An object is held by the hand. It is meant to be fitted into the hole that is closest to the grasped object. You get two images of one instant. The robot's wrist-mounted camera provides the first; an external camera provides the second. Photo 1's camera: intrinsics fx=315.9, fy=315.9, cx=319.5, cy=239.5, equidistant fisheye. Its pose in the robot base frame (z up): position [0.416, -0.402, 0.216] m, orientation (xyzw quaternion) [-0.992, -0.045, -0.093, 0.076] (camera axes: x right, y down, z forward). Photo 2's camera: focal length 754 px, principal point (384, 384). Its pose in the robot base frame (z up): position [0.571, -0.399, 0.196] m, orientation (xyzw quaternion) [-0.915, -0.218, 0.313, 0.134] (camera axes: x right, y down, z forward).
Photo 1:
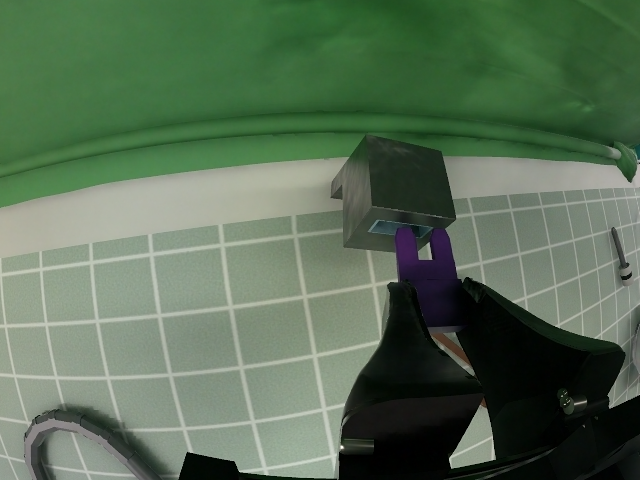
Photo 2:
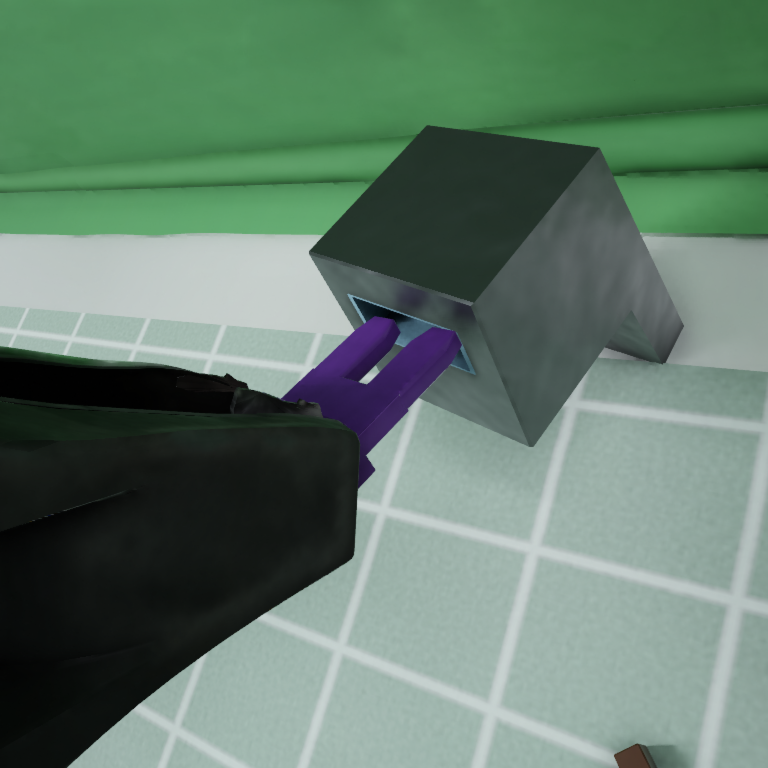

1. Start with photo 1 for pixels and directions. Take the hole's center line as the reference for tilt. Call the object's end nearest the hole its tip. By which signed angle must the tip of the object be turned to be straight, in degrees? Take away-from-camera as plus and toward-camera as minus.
-5.8°
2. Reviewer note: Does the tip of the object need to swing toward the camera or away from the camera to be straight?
The tip needs to swing 5.8° toward the camera.
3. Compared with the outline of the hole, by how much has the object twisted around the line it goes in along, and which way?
Anticlockwise, 12.4°.
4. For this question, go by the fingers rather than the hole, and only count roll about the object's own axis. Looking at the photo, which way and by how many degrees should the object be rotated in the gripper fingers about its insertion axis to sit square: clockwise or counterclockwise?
clockwise, 1.6°
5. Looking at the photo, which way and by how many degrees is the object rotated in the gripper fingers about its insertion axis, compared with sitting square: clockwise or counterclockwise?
counterclockwise, 1.6°
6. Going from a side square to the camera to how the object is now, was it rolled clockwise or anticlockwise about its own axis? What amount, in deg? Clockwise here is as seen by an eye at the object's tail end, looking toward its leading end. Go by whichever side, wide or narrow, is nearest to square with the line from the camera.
clockwise, 20.1°
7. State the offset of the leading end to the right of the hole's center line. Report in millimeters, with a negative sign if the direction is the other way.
9.4
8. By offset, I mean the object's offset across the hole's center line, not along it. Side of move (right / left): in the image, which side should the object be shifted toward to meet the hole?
Left
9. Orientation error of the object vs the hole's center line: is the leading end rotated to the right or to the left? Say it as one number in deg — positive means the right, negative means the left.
-1.4
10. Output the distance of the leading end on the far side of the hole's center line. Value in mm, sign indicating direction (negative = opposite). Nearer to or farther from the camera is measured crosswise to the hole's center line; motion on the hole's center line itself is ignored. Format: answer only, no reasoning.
-2.3
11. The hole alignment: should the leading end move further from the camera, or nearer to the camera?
further
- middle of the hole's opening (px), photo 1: (400, 229)
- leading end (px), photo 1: (421, 229)
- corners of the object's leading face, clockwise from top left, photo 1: (396, 226), (446, 227), (443, 232), (395, 231)
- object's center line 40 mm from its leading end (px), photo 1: (432, 313)
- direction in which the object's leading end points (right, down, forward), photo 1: [0.03, -0.86, 0.51]
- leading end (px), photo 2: (418, 328)
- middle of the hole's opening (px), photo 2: (409, 333)
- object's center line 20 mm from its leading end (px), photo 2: (344, 401)
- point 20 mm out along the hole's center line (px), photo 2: (346, 408)
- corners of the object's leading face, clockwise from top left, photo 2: (374, 313), (458, 328), (467, 346), (383, 328)
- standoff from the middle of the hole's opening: 2.2 mm
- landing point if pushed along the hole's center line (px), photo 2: (425, 319)
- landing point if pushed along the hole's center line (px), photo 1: (420, 225)
